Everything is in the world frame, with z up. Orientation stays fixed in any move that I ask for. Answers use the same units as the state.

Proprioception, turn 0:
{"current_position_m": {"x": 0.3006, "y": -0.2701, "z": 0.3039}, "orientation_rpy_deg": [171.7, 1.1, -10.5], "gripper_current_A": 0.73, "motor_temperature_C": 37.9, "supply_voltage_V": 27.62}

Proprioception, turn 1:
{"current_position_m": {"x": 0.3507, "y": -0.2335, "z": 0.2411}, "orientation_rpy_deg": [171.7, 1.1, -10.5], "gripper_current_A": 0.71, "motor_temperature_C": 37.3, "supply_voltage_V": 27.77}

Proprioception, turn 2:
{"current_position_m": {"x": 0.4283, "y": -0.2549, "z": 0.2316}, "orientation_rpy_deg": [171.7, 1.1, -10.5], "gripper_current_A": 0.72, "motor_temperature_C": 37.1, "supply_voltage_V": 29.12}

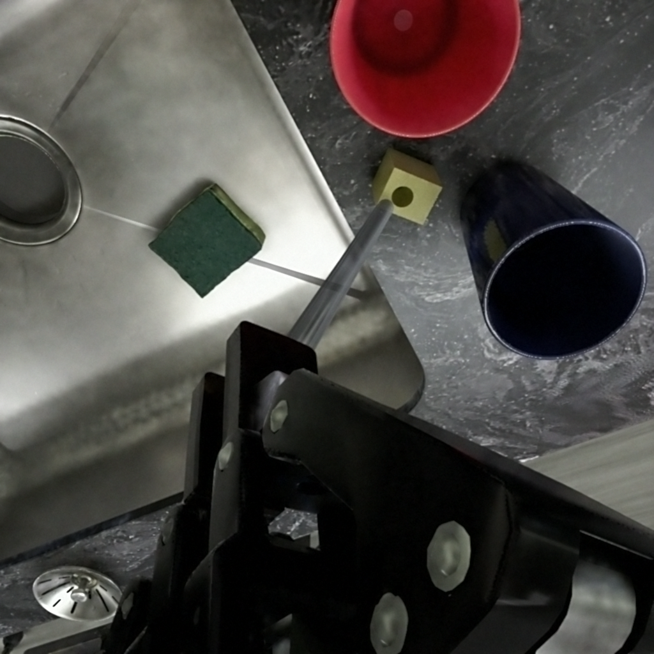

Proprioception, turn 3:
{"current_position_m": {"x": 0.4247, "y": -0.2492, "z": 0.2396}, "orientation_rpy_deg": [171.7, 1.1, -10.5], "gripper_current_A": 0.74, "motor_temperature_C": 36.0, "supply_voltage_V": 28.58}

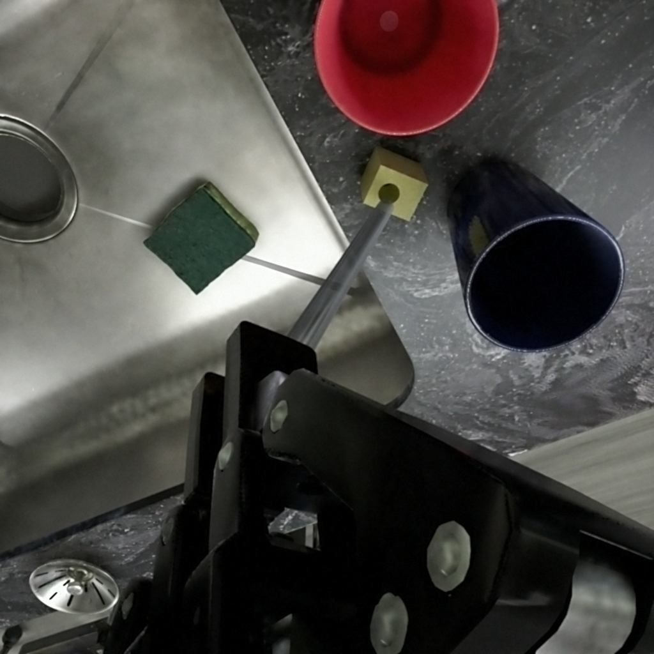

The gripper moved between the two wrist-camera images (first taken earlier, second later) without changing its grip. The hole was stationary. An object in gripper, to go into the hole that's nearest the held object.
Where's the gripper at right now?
{"x": 0.4247, "y": -0.2492, "z": 0.2396}
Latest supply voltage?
28.58 V
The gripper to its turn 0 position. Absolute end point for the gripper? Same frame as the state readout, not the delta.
{"x": 0.3006, "y": -0.2701, "z": 0.3039}
